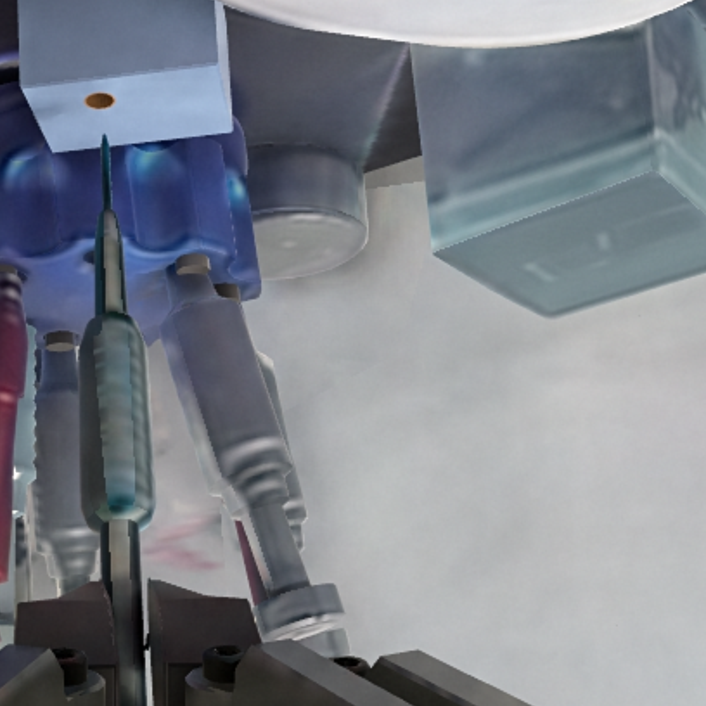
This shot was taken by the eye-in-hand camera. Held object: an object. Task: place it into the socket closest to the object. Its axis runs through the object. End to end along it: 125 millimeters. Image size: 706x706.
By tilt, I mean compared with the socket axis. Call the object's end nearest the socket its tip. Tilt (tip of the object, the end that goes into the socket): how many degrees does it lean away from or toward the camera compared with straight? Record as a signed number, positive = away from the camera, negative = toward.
15°
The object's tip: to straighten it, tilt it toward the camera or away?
Toward, by 15°.
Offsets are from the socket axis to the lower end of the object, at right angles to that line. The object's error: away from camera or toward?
Toward the camera.
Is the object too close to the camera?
Yes.
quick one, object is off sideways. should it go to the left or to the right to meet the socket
to the left
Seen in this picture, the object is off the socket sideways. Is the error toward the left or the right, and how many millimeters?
Toward the right, 0.6 mm
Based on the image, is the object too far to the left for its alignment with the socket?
No
